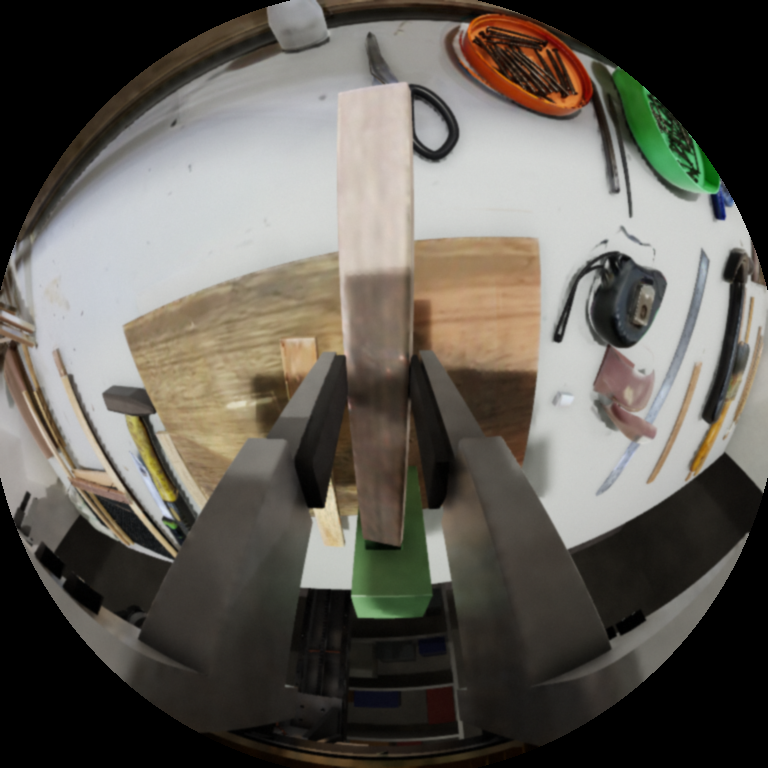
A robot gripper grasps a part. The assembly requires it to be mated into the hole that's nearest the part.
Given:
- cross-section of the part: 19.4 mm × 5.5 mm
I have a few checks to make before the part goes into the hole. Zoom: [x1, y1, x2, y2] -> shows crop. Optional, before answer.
[320, 420, 480, 580]
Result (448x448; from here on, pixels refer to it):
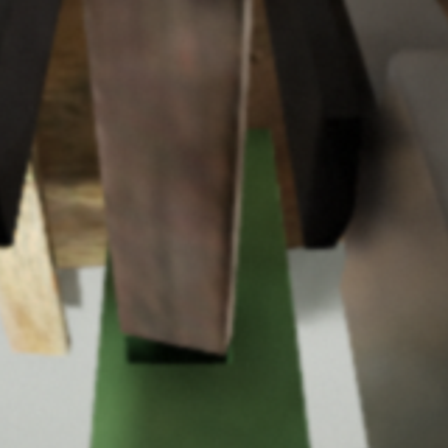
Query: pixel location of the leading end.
[176, 333]
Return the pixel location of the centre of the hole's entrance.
[177, 350]
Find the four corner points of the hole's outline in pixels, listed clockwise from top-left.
[125, 335], [230, 336], [231, 363], [123, 363]
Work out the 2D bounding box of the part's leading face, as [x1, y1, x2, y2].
[119, 309, 232, 356]
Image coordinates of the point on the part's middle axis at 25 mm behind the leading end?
[173, 253]
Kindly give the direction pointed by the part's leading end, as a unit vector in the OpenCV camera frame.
[0.01, 0.90, 0.45]
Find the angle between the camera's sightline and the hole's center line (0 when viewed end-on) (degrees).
30 degrees
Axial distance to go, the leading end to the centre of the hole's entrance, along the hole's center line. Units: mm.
9.3 mm
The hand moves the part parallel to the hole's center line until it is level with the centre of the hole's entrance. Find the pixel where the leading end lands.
[176, 357]
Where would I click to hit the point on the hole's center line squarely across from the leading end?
[177, 325]
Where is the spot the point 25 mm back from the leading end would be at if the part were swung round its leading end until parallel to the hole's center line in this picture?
[175, 252]
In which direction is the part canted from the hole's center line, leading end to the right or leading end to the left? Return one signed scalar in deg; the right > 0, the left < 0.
1
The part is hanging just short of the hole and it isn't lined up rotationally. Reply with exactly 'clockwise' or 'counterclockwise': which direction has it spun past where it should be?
clockwise
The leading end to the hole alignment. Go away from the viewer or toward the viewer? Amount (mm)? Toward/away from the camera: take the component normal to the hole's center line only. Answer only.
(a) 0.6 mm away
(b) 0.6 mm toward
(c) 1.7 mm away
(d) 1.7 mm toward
c
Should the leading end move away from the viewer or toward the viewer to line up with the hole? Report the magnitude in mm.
Away, 1.7 mm
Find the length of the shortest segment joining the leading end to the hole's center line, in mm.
1.7 mm
